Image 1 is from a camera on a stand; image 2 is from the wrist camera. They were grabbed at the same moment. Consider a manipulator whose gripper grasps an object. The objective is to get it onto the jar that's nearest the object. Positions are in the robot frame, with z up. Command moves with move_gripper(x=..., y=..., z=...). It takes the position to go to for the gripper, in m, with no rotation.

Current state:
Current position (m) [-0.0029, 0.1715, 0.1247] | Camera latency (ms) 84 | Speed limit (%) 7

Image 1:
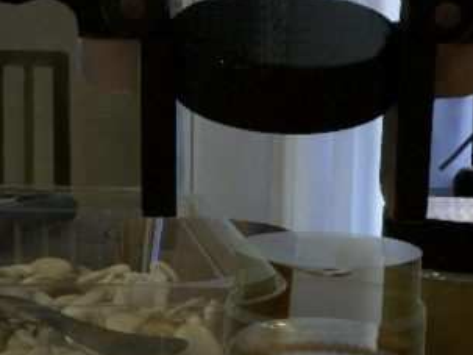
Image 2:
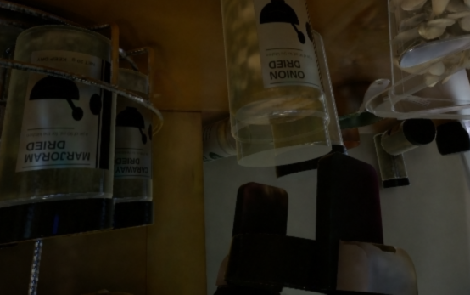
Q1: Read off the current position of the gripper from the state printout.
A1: [-0.0029, 0.1715, 0.1247]

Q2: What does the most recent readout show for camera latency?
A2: 84 ms
